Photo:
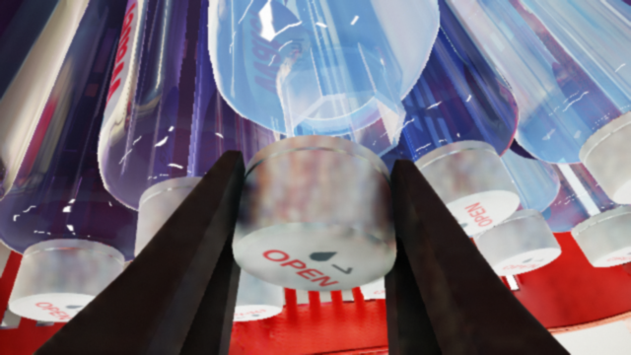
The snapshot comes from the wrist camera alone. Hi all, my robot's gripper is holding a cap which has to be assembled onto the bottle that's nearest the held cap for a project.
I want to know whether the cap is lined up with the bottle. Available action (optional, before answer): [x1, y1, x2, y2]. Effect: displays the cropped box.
[150, 20, 470, 340]
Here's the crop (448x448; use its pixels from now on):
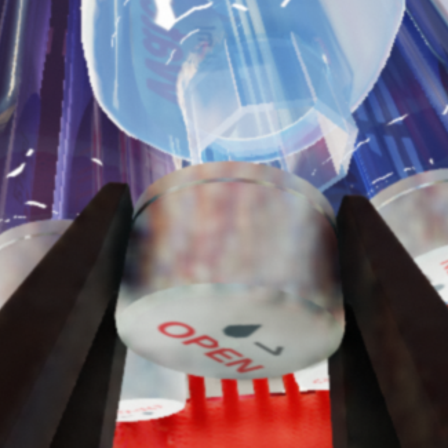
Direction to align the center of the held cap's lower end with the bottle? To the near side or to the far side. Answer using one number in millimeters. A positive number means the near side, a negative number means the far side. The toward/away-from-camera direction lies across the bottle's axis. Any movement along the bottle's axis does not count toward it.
+6.8
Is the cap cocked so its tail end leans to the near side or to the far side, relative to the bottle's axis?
near side
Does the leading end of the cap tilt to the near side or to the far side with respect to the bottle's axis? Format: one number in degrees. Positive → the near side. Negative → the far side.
-3.7
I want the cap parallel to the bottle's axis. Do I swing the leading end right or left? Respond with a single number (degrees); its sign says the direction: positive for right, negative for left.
-10.3
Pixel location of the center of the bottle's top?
[274, 164]
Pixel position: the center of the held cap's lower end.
[234, 228]
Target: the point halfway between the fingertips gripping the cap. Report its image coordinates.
[234, 213]
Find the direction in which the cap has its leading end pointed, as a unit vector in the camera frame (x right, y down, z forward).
[0.04, -0.80, 0.60]
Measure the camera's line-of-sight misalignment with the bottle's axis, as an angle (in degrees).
49.9
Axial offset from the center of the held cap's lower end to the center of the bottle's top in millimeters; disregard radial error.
5.5 mm
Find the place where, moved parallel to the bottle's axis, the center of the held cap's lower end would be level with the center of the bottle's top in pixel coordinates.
[229, 201]
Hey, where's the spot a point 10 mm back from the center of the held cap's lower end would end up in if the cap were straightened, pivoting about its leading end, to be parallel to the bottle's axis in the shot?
[244, 283]
